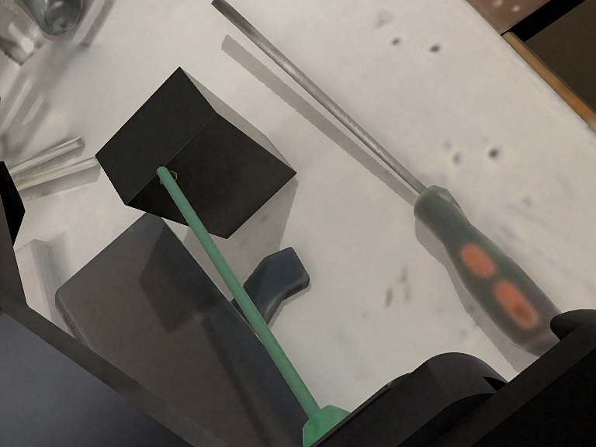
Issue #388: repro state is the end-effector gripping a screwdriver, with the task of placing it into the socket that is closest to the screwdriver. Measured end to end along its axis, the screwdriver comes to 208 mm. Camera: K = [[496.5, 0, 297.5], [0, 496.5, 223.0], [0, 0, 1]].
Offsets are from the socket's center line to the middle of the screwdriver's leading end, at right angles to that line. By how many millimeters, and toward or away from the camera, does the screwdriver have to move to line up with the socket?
9.8 mm away from the camera.
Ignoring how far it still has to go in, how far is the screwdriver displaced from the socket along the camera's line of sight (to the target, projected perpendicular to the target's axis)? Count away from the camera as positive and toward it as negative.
-9.8 mm
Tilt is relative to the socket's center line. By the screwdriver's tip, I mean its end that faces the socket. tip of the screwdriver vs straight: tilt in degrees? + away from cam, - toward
+11°
